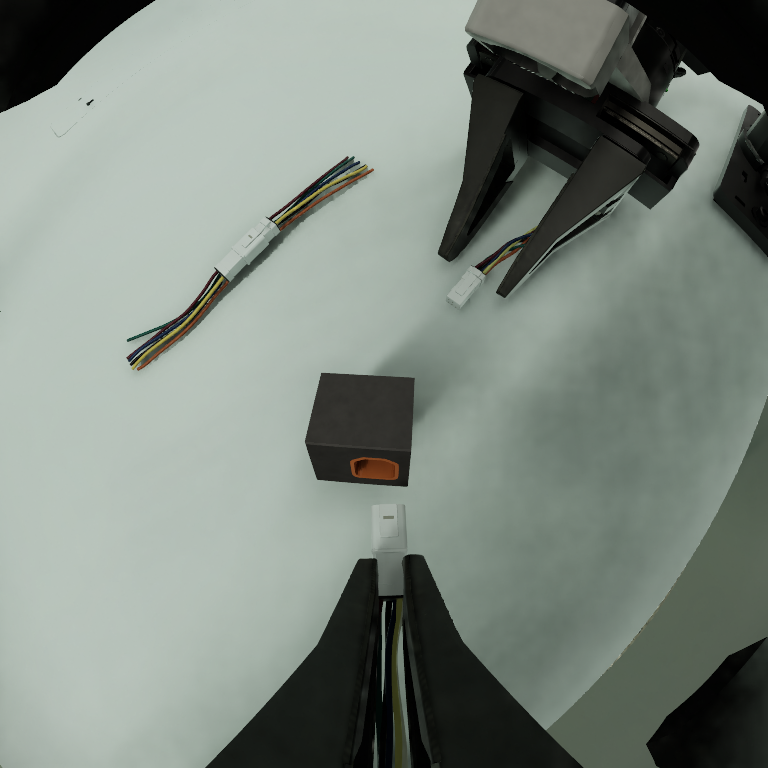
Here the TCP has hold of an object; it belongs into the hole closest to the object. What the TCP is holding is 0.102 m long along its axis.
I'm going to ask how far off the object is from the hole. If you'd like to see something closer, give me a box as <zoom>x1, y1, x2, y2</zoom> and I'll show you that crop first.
<zoom>280, 400, 510, 630</zoom>
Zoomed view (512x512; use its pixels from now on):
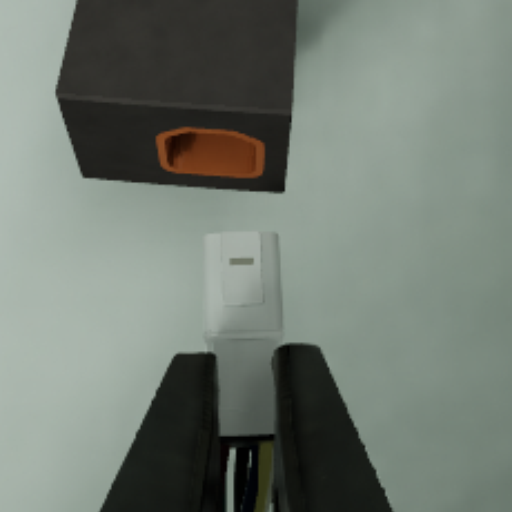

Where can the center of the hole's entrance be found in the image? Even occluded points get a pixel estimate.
(210, 155)

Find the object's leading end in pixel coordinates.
(240, 243)

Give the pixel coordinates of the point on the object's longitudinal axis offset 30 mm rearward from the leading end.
(248, 471)

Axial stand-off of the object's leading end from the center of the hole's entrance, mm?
10 mm

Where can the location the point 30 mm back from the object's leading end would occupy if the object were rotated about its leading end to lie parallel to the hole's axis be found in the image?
(220, 469)

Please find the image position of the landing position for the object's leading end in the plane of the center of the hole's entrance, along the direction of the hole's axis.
(246, 179)

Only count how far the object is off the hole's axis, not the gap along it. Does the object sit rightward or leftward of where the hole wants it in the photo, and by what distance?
Rightward, 5 mm

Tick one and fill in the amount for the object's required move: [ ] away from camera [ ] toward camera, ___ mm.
Toward camera, 6 mm

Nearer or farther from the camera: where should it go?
nearer

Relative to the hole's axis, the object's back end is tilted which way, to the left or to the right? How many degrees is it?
Right, 6 degrees
